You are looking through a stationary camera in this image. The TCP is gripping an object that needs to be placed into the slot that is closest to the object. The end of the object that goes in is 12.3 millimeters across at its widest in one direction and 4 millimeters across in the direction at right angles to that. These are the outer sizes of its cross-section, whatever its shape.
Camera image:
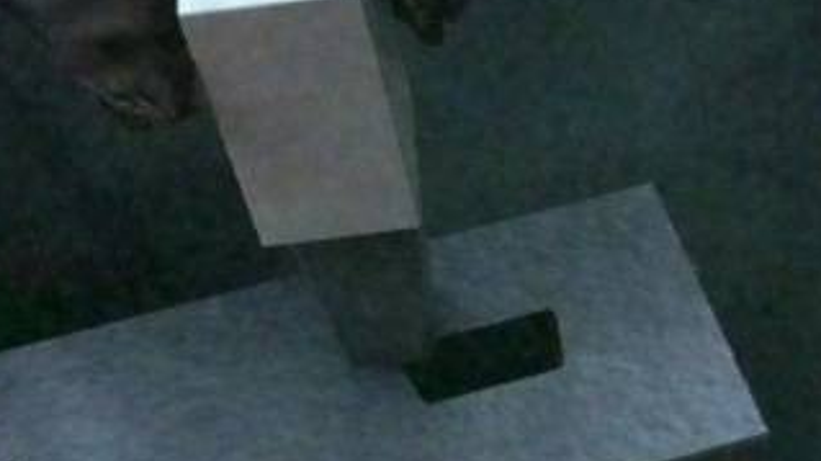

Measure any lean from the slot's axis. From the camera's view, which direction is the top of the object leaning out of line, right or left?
Left

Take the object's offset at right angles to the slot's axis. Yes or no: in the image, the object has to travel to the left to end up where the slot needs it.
No

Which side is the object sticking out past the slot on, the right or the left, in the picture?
left

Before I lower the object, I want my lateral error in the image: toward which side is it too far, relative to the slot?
The left.

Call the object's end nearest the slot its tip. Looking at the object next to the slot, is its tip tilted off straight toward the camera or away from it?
Its tip is tilted off away from the camera.

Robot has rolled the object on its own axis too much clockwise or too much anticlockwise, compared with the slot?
clockwise

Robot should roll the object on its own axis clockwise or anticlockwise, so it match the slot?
anticlockwise
